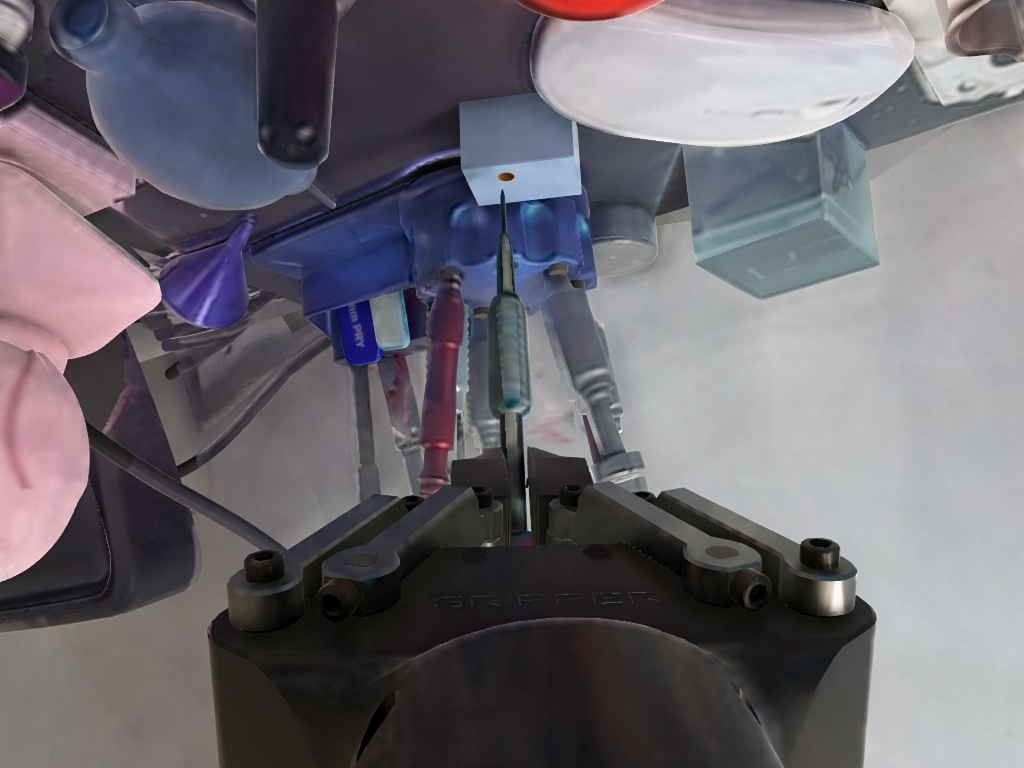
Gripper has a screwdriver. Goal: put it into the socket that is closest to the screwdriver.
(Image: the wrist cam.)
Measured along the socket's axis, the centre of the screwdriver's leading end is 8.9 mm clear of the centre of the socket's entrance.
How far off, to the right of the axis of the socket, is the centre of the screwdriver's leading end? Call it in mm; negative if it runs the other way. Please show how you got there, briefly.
Leading end at (502, 190), socket at (506, 176)
Gap along the axis ≈ 8.9 mm
Pushed straight in, it lands at (501, 164)
Its miss has a component of 4.3 px to the left
Scale that way ≈ 3.09 px/mm
Offset = 4.3 / 3.09 = 1.4 mm
Answer: -1.4

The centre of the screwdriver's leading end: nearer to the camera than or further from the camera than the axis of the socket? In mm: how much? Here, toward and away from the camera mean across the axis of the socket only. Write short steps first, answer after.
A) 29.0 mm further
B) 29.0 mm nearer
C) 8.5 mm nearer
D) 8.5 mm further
Leading end at (502, 190), socket at (506, 176)
Gap along the axis ≈ 8.9 mm
Pushed straight in, it lands at (501, 164)
Its miss has a component of 12.6 px nearer to the camera
Scale that way ≈ 1.49 px/mm
Offset = 12.6 / 1.49 = 8.5 mm
Answer: C

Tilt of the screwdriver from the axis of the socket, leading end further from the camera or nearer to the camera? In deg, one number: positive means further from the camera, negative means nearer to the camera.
15

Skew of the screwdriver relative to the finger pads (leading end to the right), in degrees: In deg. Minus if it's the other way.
0

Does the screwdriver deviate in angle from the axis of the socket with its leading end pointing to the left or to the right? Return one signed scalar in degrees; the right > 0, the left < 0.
0
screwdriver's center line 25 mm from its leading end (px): (505, 253)
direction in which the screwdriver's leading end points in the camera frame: [-0.04, -0.88, 0.48]
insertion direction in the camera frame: [-0.04, -0.97, 0.24]
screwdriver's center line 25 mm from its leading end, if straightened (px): (505, 264)
